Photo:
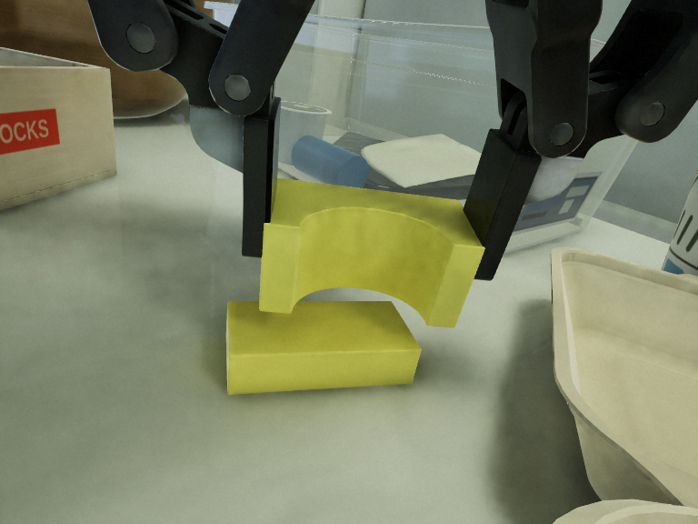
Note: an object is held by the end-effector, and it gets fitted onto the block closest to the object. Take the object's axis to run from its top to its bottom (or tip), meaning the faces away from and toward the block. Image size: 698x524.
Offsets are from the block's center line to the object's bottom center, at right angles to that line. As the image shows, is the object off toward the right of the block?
Yes
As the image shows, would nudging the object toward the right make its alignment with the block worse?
Yes
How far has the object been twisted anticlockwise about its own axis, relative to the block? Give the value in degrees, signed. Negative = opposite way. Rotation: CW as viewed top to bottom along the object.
-11
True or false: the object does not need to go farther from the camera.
True
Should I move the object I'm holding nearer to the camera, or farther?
I should move it nearer.
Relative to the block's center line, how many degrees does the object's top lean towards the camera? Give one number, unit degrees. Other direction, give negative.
+8
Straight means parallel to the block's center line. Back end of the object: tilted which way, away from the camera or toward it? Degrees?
Toward the camera, 8°
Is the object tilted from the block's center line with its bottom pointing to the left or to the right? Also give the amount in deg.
0°
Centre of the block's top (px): (322, 323)
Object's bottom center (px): (357, 290)
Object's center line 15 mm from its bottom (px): (364, 251)
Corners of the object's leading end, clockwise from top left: (269, 256), (436, 273), (455, 329), (258, 311)
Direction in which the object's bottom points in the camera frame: [-0.15, 0.82, 0.55]
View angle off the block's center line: 56°
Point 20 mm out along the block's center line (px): (331, 269)
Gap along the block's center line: 12 mm
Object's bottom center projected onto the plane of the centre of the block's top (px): (351, 320)
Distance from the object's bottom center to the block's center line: 10 mm
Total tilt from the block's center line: 8°
